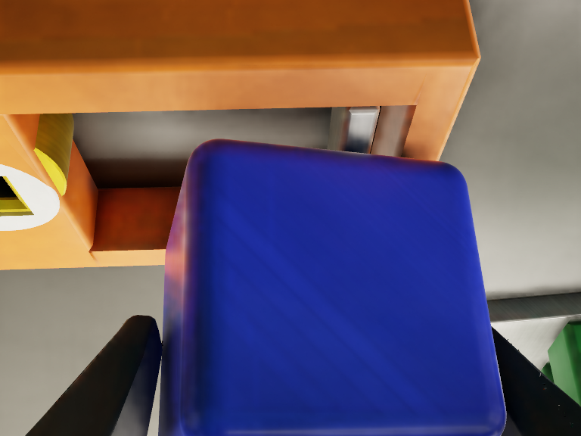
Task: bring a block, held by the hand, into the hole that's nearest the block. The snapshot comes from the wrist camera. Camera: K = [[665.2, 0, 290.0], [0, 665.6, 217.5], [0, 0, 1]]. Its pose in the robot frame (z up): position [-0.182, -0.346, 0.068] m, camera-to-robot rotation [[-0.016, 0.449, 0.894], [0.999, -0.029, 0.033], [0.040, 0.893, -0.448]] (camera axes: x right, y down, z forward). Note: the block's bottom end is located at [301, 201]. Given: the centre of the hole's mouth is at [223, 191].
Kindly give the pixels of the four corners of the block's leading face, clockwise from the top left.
[198, 127], [464, 155], [371, 250], [169, 238]
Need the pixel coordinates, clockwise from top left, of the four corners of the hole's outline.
[6, 116], [413, 106], [372, 242], [90, 250]
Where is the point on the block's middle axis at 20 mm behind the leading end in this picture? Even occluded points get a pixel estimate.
[308, 319]
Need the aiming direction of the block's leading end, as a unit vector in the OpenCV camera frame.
[-0.04, -0.91, 0.42]
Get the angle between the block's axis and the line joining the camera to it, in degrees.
64
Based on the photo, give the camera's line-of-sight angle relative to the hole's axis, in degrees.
61
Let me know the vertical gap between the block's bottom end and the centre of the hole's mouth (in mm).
2.6
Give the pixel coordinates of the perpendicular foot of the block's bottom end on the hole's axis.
[223, 205]
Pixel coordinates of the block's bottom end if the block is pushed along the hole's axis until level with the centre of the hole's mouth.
[301, 187]
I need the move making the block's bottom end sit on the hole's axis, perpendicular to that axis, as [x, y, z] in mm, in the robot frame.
[0.6, -12.8, 0.0]
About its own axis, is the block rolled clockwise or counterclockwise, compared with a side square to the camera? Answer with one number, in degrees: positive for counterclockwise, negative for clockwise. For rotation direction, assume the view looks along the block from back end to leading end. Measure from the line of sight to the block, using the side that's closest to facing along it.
-17
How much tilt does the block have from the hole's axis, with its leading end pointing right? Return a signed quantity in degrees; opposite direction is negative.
0
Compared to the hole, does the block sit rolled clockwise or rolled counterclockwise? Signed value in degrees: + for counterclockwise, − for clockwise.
-14
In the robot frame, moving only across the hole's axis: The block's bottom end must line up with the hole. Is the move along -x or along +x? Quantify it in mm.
0.6 mm +x
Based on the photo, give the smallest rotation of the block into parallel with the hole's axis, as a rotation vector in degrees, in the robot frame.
[0, -2, 0]
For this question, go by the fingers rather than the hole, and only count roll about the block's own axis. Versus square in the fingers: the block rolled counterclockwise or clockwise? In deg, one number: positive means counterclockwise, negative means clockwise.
-12
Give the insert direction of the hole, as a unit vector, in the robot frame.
[0.00, 0.00, -1.00]
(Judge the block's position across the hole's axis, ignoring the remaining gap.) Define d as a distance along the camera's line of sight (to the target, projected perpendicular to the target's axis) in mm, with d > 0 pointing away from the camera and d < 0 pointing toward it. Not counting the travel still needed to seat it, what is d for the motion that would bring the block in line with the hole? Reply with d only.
0.7
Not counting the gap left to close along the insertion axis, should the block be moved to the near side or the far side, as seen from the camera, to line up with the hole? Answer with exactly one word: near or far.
far
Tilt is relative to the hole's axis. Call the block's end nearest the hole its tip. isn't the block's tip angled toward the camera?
yes
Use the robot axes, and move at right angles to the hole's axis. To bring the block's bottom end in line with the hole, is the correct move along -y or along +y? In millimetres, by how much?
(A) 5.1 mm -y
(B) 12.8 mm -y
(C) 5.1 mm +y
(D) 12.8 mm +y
B
